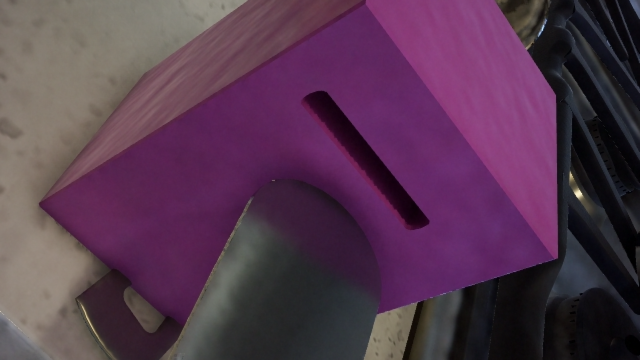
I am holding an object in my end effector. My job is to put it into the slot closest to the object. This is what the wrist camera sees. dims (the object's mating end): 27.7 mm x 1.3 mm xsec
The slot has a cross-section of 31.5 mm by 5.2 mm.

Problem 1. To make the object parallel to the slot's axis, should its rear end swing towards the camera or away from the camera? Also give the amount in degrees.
1 degree towards
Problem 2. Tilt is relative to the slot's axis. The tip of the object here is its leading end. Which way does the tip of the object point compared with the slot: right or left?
Right
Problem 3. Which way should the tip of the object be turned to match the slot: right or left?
Left
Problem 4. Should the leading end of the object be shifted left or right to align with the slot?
Right
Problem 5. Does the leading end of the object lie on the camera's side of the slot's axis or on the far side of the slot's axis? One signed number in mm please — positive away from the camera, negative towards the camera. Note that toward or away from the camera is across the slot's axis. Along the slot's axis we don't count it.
6.1
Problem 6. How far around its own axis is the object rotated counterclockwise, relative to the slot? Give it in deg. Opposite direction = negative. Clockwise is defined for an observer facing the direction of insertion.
9
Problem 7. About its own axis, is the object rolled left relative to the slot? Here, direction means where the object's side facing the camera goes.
Yes
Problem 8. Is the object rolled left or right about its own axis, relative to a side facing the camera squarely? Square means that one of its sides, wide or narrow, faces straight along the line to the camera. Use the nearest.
Right
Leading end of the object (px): [337, 204]
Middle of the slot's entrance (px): [367, 164]
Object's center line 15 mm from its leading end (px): [310, 270]
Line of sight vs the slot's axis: 40 degrees
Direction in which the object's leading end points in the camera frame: [0.28, -0.64, 0.72]
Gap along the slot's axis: 4.8 mm
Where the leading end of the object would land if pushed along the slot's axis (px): [343, 185]
